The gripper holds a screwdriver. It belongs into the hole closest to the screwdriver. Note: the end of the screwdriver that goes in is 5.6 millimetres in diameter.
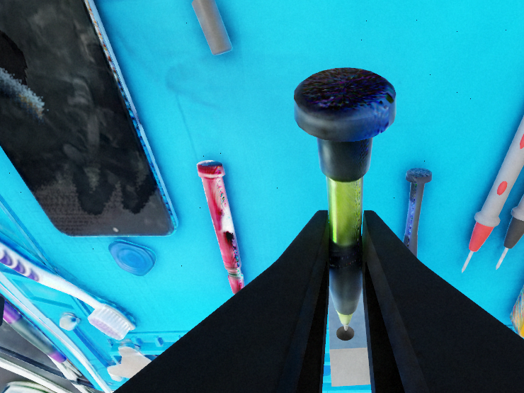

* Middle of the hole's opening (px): [345, 333]
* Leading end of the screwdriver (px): [345, 329]
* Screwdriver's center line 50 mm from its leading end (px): [345, 274]
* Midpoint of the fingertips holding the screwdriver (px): [345, 226]
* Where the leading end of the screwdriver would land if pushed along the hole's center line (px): [346, 333]

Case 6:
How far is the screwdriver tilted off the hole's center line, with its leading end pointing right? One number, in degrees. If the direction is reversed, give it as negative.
0

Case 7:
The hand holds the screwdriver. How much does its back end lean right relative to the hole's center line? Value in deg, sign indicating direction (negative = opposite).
0

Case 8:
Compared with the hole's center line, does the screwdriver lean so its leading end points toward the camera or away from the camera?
Away

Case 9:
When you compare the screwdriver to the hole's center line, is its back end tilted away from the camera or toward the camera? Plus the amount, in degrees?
Toward, 20°

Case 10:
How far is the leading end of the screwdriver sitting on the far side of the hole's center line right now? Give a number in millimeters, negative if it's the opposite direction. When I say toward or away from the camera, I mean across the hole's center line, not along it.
-0.4

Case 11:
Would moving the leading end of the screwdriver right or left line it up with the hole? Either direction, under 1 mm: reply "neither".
neither
